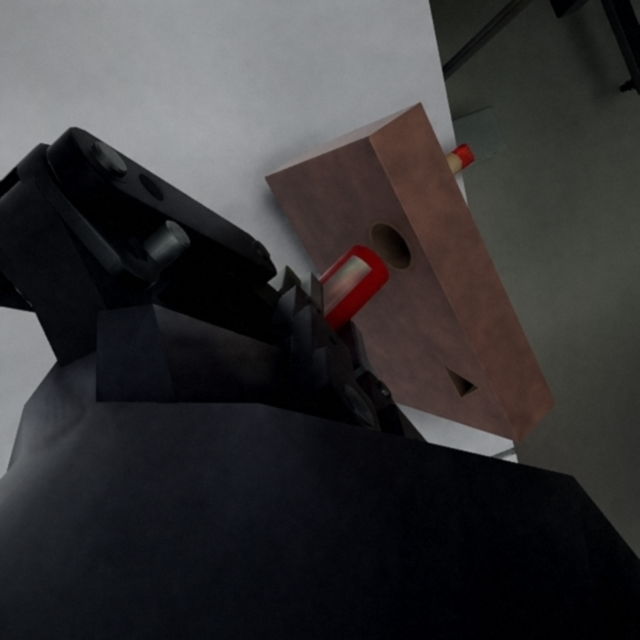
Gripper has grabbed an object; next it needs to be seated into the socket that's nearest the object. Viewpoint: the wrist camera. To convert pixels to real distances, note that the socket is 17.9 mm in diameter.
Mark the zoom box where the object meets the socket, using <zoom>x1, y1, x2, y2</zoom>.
<zoom>290, 190, 450, 350</zoom>
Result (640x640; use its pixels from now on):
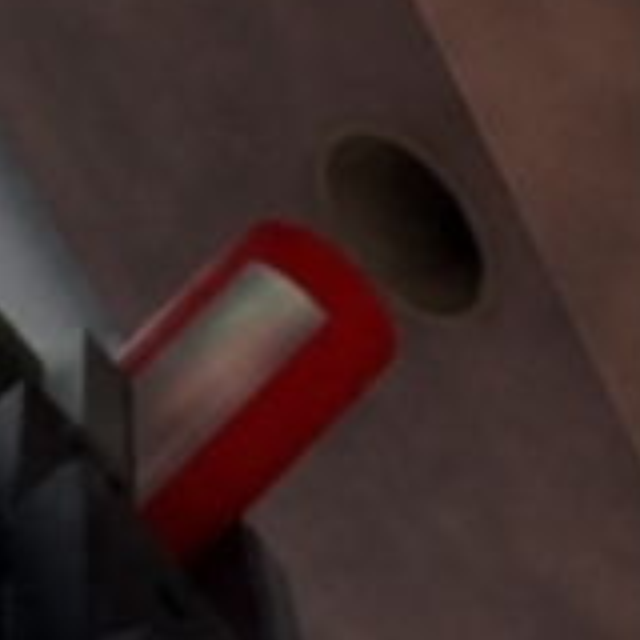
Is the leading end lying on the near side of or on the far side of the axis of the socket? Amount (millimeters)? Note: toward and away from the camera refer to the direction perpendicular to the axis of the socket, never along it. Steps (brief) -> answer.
Leading end at (319, 295), socket at (402, 226)
Gap along the axis ≈ 11.6 mm
Pushed straight in, it lands at (416, 219)
Its miss has a component of 14.3 px to the near side
Scale that way ≈ 6.36 px/mm
Offset = 14.3 / 6.36 = 2.2 mm
So: 2.2 mm to the near side
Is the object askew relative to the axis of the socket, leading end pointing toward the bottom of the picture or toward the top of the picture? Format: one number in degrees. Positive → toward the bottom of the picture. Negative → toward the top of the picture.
-6
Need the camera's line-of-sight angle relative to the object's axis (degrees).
63
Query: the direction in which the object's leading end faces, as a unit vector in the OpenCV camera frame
[0.66, -0.67, 0.34]
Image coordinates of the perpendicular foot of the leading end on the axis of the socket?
(307, 301)
